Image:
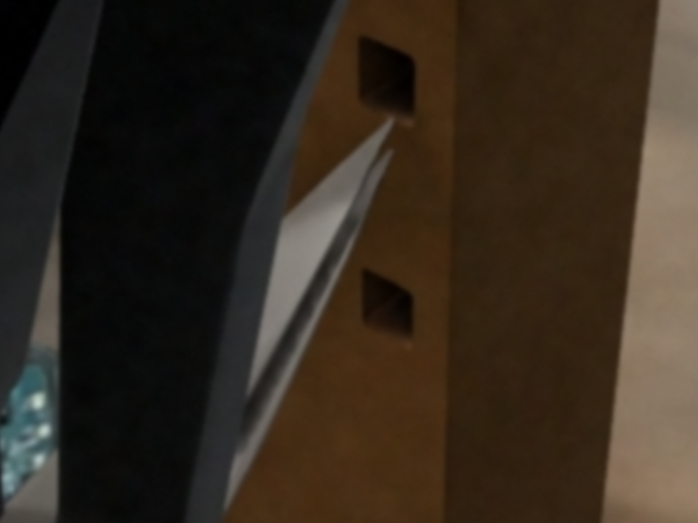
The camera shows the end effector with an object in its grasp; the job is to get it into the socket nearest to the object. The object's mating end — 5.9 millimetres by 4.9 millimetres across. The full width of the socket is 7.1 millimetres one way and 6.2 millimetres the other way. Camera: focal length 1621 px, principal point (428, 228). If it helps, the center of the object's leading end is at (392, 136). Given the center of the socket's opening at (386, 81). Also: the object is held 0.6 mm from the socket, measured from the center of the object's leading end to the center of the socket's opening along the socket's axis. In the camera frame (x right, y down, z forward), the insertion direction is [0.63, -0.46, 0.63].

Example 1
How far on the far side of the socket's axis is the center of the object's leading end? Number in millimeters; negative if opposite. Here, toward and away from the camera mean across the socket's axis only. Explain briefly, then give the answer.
Leading end at (392, 136), socket at (386, 81)
Gap along the axis ≈ 0.6 mm
Pushed straight in, it lands at (396, 133)
Its miss has a component of 19.2 px to the far side
Scale that way ≈ 7.68 px/mm
Offset = 19.2 / 7.68 = 2.5 mm
Answer: 2.5
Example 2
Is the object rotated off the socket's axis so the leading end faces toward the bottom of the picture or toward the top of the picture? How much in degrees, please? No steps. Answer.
up, 11°
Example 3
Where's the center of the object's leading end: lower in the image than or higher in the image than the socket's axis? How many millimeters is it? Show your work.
Leading end at (392, 136), socket at (386, 81)
Gap along the axis ≈ 0.6 mm
Pushed straight in, it lands at (396, 133)
Its miss has a component of 48.8 px toward the bottom of the picture
Scale that way ≈ 11.96 px/mm
Offset = 48.8 / 11.96 = 4.1 mm
Answer: lower, 4.1 mm
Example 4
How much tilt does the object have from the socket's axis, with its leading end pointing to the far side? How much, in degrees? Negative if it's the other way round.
20
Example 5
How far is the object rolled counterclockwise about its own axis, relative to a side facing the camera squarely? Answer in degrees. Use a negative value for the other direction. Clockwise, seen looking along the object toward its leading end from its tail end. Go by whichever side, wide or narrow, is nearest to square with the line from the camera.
29
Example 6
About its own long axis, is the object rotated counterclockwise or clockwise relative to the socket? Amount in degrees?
counterclockwise, 1°
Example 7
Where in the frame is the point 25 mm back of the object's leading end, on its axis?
(282, 290)
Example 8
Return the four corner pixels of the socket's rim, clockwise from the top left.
(357, 32), (415, 57), (414, 130), (359, 105)
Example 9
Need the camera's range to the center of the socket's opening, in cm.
13.5 cm
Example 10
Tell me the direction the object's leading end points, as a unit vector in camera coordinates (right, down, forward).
[0.30, -0.49, 0.82]
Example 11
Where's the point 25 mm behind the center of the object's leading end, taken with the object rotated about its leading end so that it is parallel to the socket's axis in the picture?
(176, 278)
